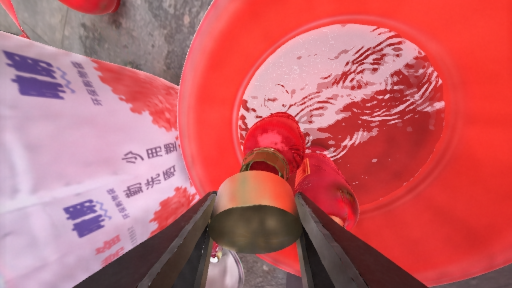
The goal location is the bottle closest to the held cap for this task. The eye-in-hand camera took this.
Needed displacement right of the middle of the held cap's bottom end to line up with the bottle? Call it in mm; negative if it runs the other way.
-0.7

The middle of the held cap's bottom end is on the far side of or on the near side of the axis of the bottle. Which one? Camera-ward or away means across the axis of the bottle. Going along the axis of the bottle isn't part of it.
Near side

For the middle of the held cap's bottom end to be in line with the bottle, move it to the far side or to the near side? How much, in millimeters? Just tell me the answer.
10.9 mm to the far side

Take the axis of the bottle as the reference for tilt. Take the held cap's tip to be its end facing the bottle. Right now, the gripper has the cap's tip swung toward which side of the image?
Left

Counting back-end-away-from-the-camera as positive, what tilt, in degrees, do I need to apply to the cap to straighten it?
-9 degrees

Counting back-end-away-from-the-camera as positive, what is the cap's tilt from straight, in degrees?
9 degrees

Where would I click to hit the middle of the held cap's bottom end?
(255, 197)

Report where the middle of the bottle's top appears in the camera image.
(260, 181)

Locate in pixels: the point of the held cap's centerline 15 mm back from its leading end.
(255, 220)

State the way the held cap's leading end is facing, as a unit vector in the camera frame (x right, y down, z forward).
[0.00, -0.54, 0.84]

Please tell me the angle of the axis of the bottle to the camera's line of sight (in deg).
34

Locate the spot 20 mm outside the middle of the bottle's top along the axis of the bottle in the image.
(255, 195)

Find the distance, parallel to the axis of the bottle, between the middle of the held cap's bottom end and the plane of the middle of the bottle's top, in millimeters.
35.3 mm

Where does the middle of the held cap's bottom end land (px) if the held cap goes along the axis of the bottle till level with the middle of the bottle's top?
(265, 171)
